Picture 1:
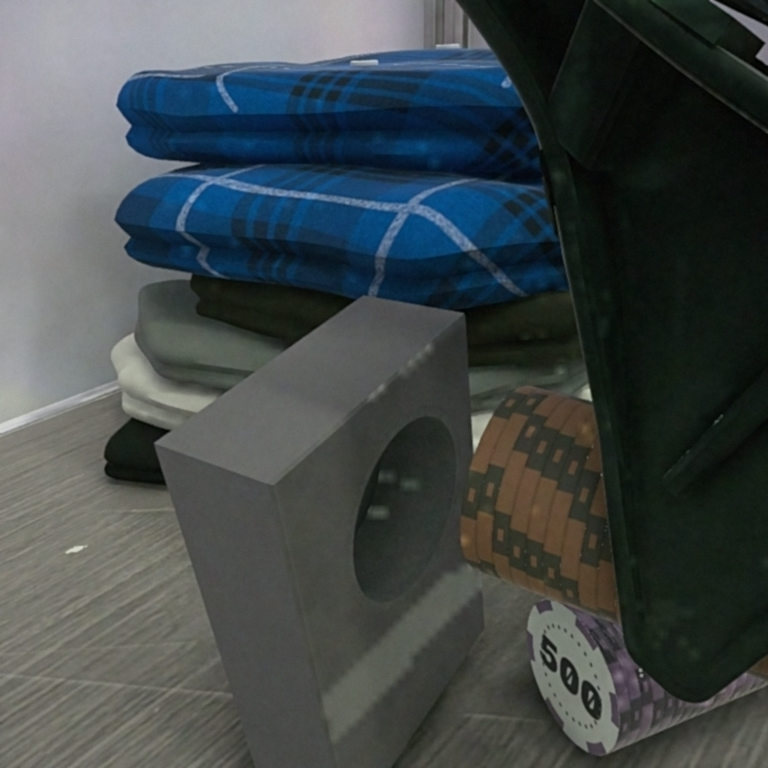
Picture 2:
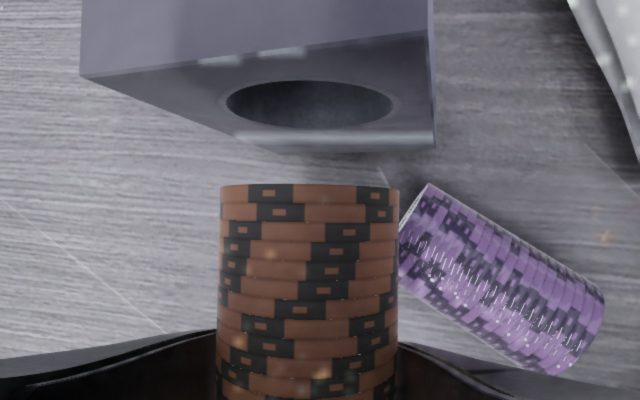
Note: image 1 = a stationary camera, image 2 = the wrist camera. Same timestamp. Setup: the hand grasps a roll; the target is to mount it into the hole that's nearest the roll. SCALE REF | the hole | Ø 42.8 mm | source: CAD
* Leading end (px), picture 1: (506, 478)
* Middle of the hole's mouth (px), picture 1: (409, 509)
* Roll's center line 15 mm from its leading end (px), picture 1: (576, 500)
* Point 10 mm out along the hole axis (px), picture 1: (448, 522)
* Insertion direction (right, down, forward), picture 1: [-0.83, -0.20, 0.52]
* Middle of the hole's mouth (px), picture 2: (310, 109)
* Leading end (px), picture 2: (310, 189)
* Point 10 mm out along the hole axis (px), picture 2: (309, 147)
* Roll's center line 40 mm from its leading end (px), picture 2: (306, 370)
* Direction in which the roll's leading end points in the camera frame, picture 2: [0.02, -1.00, 0.03]
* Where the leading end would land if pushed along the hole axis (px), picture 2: (311, 92)
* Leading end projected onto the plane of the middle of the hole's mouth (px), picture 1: (415, 451)
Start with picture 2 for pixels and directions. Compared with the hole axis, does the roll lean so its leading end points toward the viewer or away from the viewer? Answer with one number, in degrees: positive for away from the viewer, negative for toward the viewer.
-1
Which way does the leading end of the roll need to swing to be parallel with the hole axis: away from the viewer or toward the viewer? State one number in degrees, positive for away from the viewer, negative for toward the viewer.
1
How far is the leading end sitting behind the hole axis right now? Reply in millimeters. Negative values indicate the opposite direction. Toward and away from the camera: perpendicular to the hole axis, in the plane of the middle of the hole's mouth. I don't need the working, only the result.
-13.6
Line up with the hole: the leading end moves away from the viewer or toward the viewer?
Away
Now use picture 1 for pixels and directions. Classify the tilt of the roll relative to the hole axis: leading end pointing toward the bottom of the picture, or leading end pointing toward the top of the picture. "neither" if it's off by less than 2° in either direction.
neither
